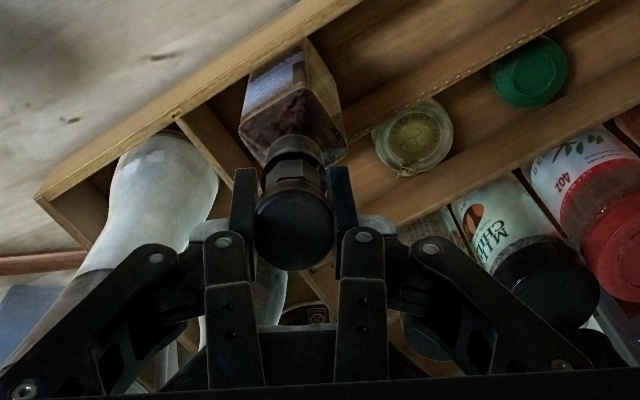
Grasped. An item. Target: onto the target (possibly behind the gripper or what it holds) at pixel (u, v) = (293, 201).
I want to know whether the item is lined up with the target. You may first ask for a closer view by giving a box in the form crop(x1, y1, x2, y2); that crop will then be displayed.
crop(220, 160, 390, 330)
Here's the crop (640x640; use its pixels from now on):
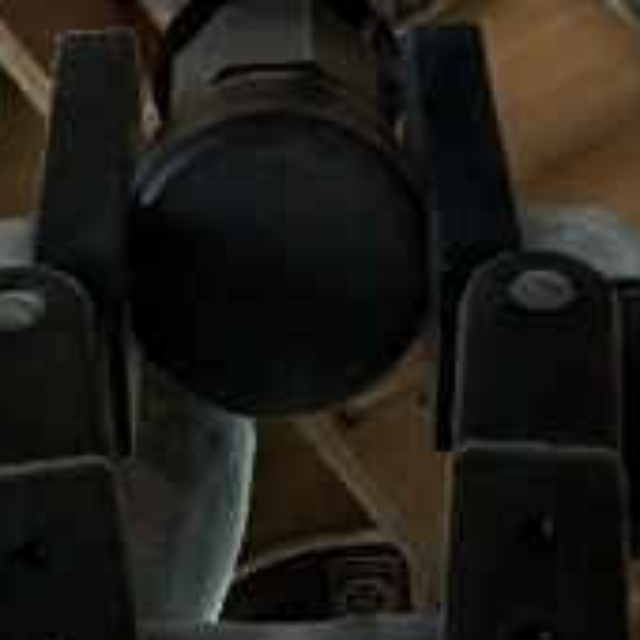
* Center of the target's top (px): (277, 156)
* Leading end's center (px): (275, 212)
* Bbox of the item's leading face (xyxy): [130, 70, 419, 349]
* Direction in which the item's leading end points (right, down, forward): [-0.06, -0.25, 0.97]
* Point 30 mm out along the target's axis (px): (278, 329)
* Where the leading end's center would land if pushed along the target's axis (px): (275, 133)

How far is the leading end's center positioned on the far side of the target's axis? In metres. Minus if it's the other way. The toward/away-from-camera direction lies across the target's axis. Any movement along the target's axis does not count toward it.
-0.0026

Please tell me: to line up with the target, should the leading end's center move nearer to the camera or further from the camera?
Further

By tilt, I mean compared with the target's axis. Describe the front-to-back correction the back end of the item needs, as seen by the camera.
Leaning away from the camera

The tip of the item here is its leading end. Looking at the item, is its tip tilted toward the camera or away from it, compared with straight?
away
